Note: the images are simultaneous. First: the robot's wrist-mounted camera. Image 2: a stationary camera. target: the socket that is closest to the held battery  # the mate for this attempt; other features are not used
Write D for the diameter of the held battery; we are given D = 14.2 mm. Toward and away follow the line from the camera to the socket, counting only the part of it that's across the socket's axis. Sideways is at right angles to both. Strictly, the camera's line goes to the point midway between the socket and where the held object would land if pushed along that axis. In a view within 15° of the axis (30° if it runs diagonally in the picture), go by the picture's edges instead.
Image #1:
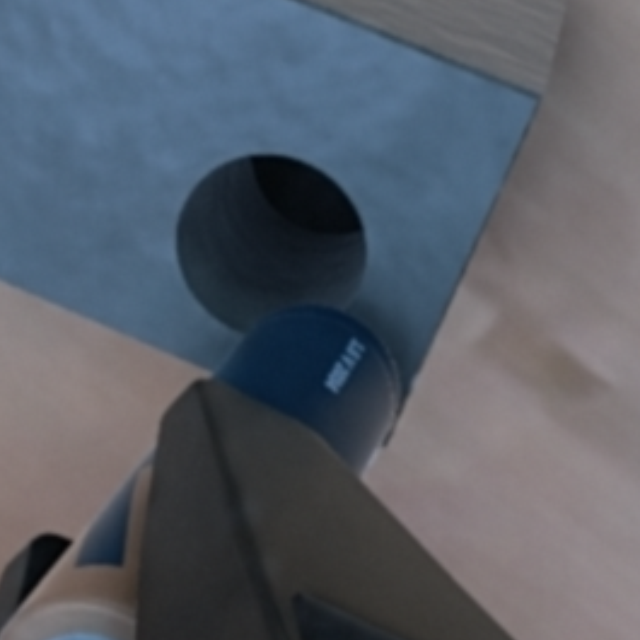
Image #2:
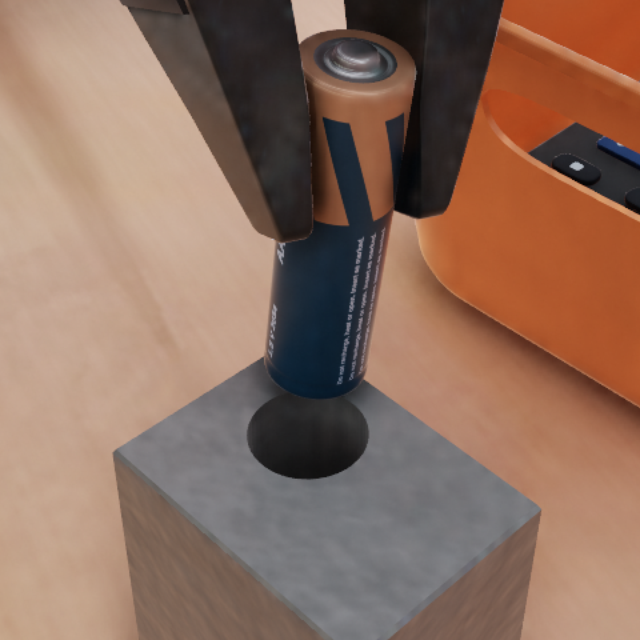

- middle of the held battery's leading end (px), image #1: (317, 381)
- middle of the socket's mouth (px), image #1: (270, 248)
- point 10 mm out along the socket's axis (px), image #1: (244, 287)
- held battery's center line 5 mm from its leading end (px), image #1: (301, 405)
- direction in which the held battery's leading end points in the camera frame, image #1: [0.32, -0.33, 0.89]
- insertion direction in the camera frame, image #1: [0.23, -0.31, 0.92]
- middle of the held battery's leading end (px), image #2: (315, 364)
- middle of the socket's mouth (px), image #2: (308, 433)
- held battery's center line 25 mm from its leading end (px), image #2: (334, 223)
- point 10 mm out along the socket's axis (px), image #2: (307, 378)
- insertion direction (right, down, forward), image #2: [-0.05, 0.76, 0.65]
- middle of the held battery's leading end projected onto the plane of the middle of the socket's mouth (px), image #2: (315, 371)
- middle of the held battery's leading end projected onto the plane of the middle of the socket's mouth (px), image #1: (320, 375)
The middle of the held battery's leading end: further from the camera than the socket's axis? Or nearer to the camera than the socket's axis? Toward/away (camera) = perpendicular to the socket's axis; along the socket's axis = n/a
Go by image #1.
further
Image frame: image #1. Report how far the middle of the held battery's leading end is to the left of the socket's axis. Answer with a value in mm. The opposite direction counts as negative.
-9
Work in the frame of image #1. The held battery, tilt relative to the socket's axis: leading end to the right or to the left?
right
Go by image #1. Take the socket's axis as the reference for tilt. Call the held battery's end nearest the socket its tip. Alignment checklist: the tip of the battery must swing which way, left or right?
left
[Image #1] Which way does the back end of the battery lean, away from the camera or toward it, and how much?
Away from the camera, 4 degrees.
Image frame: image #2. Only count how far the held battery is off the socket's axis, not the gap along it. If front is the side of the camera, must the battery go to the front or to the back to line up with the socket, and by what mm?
To the front, 12 mm.
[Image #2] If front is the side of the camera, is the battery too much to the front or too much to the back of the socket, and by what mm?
Too much to the back, 12 mm.
